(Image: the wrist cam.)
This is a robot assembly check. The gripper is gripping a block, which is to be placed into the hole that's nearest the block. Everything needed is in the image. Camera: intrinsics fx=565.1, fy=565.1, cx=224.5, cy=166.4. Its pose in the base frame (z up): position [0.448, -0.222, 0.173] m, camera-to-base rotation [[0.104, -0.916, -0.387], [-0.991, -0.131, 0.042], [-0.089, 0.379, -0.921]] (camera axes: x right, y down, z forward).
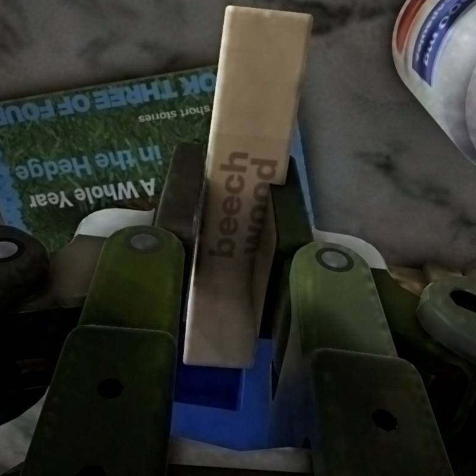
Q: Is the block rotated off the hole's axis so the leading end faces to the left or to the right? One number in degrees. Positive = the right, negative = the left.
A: +1
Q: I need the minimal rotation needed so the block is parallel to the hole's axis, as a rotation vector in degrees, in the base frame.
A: [0, -7, -1]
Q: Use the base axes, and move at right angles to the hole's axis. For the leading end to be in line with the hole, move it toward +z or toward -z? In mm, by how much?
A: 6 mm -z
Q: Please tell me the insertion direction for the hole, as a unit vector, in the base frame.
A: [-1.00, 0.01, 0.00]
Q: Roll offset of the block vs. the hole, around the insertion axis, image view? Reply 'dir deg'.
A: ccw 5
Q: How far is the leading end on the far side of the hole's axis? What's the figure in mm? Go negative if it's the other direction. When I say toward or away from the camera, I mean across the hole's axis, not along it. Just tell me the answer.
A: -6
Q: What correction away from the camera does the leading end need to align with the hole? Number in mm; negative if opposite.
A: +6
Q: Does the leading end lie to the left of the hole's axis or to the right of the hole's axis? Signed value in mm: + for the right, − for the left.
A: +2
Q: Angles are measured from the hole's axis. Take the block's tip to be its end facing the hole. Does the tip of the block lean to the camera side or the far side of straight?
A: It leans to the camera side, by 7°.
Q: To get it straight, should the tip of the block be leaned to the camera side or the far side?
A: Lean it 7° to the far side.
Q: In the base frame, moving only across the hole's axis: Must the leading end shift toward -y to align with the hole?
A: No
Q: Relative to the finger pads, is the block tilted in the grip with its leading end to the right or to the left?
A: Right
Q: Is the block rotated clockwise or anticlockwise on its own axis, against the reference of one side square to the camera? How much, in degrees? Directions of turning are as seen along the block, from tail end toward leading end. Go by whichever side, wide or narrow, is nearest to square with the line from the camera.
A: 4 degrees anticlockwise
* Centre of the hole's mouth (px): (207, 361)
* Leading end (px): (217, 335)
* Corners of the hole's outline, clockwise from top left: (178, 320), (247, 330), (242, 412), (159, 399)
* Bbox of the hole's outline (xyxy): [159, 320, 247, 412]
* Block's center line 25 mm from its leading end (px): (228, 237)
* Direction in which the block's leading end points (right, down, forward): [-0.10, 0.96, 0.27]
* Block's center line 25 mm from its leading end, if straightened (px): (230, 243)
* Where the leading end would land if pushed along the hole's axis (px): (211, 379)
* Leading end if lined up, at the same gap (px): (213, 319)
